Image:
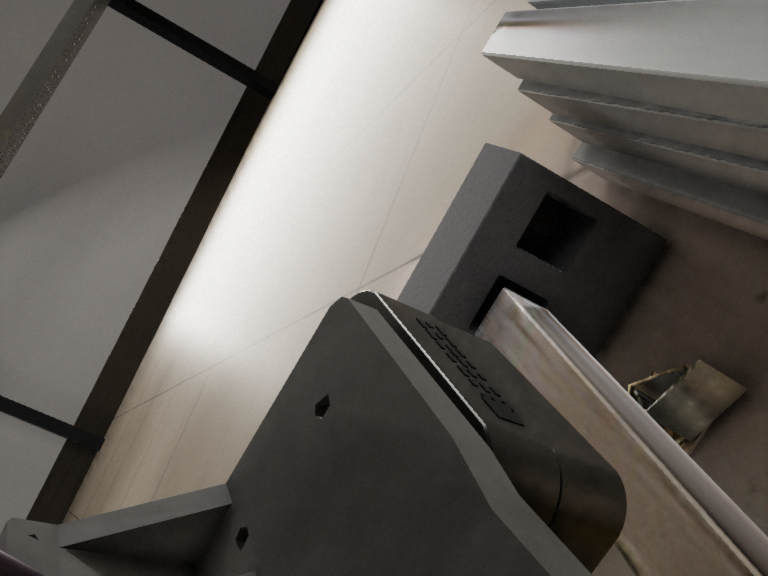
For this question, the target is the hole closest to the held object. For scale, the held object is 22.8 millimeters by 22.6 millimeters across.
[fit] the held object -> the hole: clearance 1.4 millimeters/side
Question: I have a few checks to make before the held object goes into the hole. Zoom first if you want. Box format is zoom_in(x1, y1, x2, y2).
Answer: zoom_in(440, 220, 610, 390)
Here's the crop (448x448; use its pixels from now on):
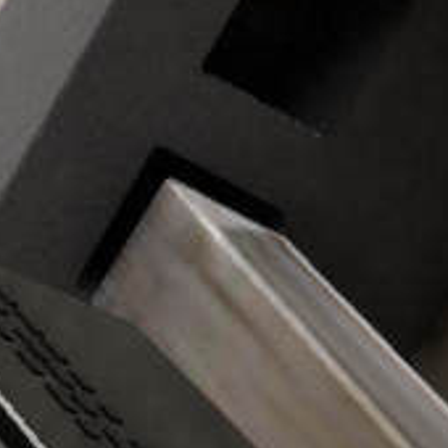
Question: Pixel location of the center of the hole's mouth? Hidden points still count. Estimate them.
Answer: (181,249)
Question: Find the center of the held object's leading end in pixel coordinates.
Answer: (189,271)
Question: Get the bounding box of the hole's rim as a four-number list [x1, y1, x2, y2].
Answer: [73, 142, 288, 353]
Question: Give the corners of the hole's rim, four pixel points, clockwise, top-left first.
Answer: (156,142), (288,213), (205,353), (73,286)
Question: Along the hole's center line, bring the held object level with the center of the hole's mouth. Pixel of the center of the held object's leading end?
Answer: (173,256)
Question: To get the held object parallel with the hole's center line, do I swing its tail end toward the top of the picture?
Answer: Yes
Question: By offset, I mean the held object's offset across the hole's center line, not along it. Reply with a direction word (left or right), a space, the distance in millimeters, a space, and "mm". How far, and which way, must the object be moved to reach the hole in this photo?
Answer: right 1.3 mm
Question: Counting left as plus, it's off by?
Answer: 1.3 mm
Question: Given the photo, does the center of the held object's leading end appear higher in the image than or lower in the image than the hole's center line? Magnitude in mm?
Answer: 1.1 mm lower
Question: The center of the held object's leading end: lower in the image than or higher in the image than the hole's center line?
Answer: Lower
